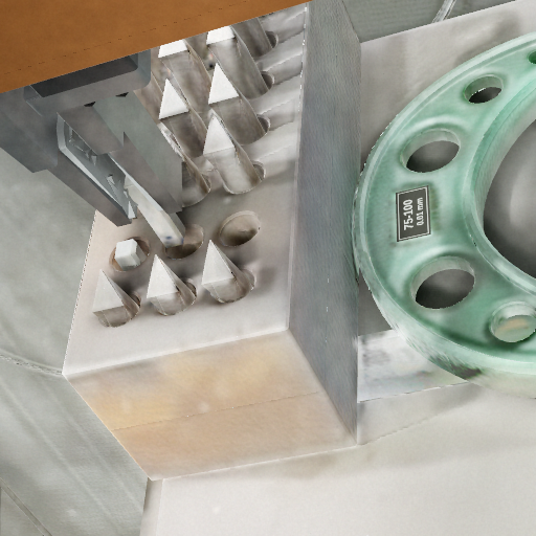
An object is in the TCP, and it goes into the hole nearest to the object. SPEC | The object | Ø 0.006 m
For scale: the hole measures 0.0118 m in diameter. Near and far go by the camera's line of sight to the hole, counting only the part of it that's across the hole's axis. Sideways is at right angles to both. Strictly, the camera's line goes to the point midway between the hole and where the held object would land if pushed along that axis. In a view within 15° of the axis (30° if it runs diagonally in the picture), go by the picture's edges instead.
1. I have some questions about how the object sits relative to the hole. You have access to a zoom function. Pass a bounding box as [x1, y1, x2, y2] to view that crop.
[120, 180, 230, 290]
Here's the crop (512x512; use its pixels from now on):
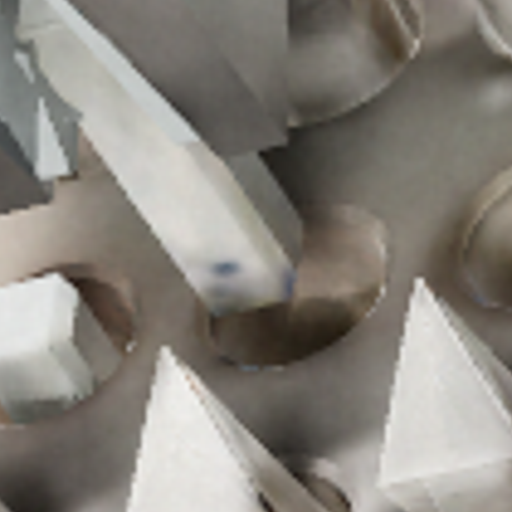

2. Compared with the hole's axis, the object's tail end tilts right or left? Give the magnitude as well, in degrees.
Left, 2°

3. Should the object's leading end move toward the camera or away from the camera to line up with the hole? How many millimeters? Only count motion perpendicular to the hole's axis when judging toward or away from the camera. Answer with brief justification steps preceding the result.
Bottom at (263, 269), hole at (293, 286)
Gap along the axis ≈ 0.3 mm
Pushed straight in, it lands at (265, 272)
Its miss has a component of 25.9 px away from the camera
Scale that way ≈ 10.55 px/mm
Offset = 25.9 / 10.55 = 2.5 mm
So: Toward, 2.5 mm

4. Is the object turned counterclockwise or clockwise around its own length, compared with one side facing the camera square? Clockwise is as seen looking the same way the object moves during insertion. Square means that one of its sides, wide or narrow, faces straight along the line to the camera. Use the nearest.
Clockwise

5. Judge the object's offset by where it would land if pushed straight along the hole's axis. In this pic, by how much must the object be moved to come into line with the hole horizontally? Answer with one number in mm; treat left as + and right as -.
-1.0 mm

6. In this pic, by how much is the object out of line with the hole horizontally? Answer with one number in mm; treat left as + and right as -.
+1.0 mm
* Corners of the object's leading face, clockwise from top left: (223, 242), (312, 221), (304, 297), (214, 317)
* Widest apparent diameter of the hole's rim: 198 px
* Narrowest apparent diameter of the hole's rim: 125 px
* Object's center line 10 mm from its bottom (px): (193, 166)
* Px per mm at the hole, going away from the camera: 10.6
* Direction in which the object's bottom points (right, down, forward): [0.37, 0.60, 0.71]
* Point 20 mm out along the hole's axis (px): (152, 61)
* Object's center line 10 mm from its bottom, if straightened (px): (194, 159)
